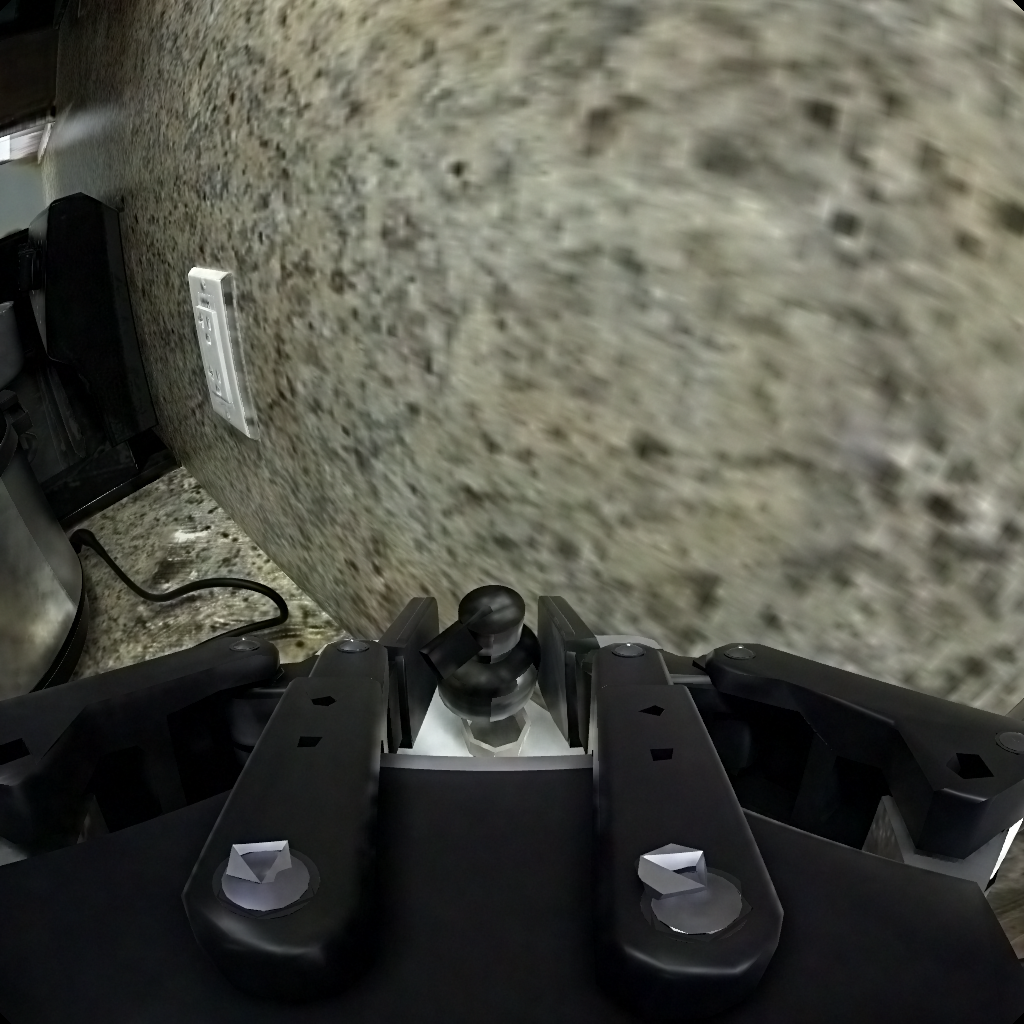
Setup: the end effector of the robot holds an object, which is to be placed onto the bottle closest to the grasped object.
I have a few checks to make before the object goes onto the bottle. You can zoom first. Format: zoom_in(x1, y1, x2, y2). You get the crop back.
zoom_in(340, 550, 590, 800)
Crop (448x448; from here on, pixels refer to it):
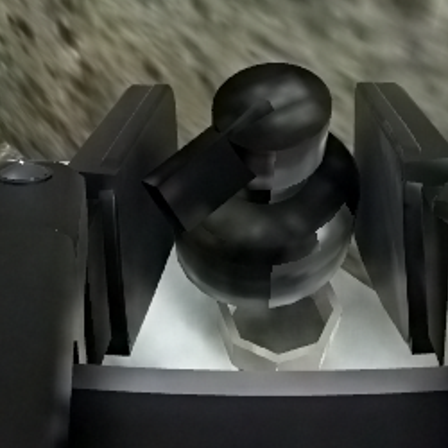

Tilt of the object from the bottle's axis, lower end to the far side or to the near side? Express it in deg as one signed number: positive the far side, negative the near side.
0

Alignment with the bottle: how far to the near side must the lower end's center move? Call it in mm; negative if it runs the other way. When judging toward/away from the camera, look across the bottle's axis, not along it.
2

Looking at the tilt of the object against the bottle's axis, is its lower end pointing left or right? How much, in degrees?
right, 1°
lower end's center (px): x=263, y=235
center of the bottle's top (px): x=280, y=306
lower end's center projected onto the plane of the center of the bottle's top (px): x=257, y=295
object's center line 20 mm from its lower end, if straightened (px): x=271, y=154
